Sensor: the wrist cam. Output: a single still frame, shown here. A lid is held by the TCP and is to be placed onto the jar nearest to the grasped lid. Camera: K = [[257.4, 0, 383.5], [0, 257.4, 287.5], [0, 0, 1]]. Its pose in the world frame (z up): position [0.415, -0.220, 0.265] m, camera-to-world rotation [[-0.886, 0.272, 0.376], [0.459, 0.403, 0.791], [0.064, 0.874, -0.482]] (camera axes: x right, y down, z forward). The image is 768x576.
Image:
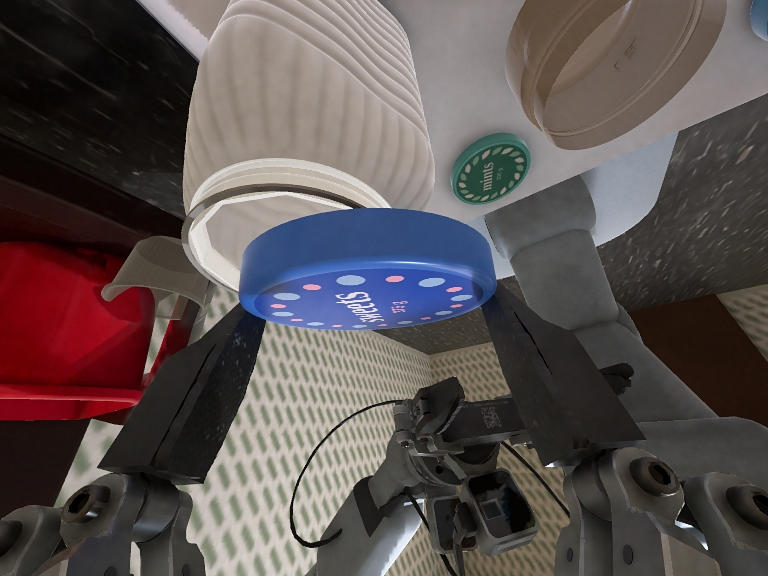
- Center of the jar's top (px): (304, 269)
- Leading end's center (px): (370, 277)
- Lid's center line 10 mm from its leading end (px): (371, 302)
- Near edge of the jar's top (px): (291, 185)
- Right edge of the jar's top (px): (402, 273)
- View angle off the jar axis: 57°
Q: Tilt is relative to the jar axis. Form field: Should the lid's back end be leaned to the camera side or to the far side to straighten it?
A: The back end should be leaned 10° to the camera side.
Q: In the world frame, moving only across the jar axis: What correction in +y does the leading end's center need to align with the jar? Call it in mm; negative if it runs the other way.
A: -7
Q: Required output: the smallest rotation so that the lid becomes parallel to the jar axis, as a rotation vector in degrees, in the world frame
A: [9, -5, 0]
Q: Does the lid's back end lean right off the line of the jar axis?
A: Yes
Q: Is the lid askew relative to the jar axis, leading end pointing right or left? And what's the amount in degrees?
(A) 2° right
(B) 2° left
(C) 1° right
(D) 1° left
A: B
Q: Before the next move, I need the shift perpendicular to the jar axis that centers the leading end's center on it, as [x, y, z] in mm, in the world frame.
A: [27.9, -7.0, 0.0]
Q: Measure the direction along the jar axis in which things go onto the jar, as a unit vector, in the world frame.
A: [0.00, 0.00, -1.00]
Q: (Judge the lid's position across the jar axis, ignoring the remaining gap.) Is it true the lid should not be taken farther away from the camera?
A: No
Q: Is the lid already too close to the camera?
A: Yes
